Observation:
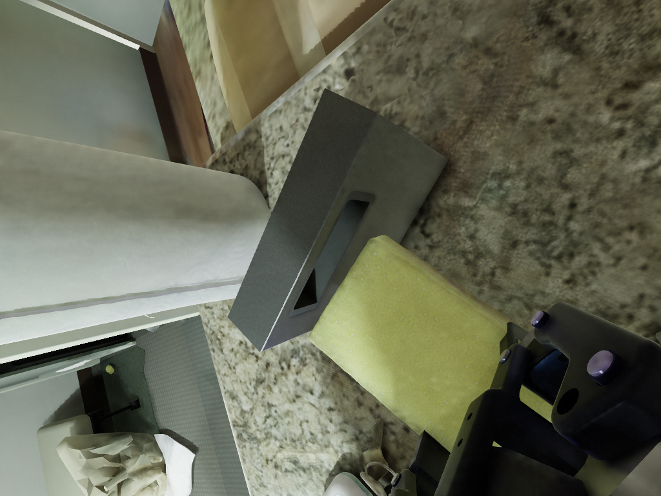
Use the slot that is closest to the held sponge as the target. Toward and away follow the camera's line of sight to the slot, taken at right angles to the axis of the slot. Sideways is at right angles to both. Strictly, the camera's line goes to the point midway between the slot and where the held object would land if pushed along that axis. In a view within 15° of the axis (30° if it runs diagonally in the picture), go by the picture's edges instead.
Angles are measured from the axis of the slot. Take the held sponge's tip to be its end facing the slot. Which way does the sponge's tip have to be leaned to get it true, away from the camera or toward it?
Away
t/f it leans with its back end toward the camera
false
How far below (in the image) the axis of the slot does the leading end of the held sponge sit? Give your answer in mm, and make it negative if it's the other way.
8.5
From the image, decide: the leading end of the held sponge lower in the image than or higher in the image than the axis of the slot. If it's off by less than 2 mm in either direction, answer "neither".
lower
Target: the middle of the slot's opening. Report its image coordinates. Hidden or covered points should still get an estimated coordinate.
[330, 256]
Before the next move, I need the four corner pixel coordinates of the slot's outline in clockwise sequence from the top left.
[348, 198], [370, 202], [316, 302], [292, 310]
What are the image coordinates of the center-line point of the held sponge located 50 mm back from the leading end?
[420, 346]
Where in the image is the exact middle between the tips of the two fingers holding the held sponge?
[482, 383]
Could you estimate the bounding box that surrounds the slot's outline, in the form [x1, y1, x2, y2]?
[292, 198, 370, 310]
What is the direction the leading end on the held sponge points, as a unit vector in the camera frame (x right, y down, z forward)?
[-0.77, -0.57, 0.30]
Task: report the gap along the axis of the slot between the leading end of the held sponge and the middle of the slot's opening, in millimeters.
14.9 mm
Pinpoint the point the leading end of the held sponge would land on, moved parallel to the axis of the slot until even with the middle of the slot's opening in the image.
[323, 270]
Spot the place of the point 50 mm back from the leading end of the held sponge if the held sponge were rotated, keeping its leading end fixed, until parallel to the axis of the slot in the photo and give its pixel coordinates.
[419, 347]
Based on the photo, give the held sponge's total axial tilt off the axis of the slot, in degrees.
9°
